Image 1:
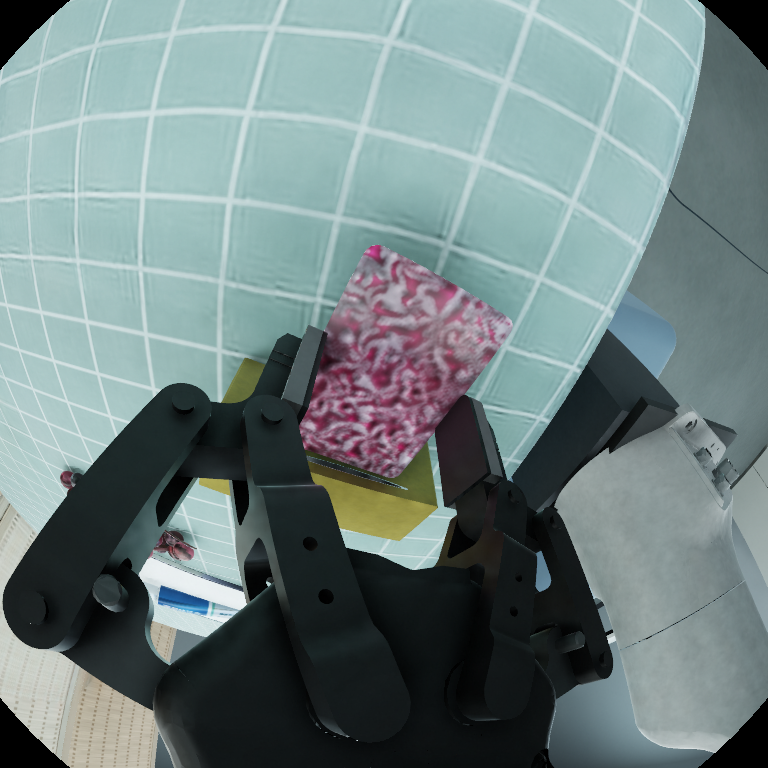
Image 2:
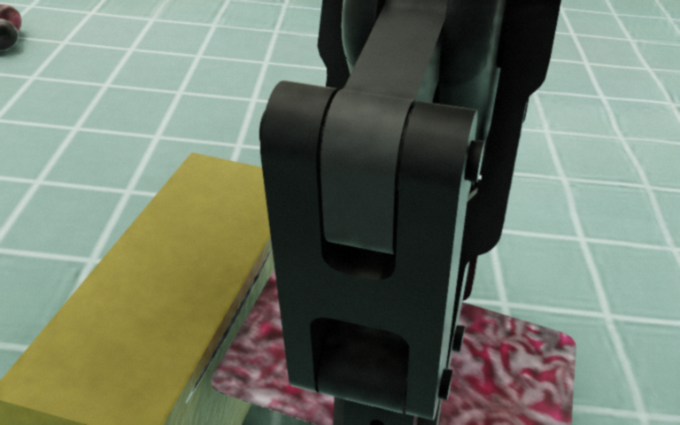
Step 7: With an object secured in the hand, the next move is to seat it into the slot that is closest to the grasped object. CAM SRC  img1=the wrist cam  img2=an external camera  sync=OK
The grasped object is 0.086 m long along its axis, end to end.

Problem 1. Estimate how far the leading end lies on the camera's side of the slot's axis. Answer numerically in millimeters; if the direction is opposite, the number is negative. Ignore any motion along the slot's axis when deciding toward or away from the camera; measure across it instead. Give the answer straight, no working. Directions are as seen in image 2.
-3.3
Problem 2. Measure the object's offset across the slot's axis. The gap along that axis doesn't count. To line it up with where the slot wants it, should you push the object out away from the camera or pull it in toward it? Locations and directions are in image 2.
Pull in
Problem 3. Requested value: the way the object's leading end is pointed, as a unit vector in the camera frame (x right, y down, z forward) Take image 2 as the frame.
[-0.95, -0.28, 0.15]
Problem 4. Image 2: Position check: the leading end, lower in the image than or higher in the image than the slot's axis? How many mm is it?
Higher, 1.0 mm
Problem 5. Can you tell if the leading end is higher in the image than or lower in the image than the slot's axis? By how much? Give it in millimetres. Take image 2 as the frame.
Higher, 1.0 mm
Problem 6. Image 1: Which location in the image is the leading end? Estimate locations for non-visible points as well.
x=337, y=460
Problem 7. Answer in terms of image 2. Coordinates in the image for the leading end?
x=249, y=311
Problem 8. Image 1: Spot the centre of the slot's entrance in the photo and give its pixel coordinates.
x=341, y=468
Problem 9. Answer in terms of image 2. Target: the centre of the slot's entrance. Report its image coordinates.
x=237, y=312
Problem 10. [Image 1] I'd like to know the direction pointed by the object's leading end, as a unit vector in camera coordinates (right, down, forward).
[-0.47, 0.75, 0.47]
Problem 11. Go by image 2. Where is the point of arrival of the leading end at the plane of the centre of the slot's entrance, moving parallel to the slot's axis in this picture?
x=241, y=309
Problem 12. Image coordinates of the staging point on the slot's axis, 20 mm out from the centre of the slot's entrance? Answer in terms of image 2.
x=310, y=330
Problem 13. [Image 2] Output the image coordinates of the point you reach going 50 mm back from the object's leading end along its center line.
x=431, y=369
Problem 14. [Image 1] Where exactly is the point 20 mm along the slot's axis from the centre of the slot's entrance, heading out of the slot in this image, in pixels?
x=360, y=440
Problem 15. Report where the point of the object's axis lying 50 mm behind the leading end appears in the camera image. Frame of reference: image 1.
x=394, y=371
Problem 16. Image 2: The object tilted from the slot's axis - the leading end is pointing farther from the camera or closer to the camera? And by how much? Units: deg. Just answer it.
Closer, 1°
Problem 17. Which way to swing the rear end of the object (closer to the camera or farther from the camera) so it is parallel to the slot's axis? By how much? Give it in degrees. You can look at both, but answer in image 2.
Closer, 1°
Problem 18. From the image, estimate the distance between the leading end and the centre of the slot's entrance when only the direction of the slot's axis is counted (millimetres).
2.2 mm
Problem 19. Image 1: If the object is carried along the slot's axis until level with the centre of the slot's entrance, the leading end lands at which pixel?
x=335, y=463
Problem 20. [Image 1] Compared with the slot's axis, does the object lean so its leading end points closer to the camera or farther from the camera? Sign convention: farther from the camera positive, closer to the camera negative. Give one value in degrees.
-4
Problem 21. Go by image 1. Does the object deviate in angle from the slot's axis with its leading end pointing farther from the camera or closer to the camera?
Closer
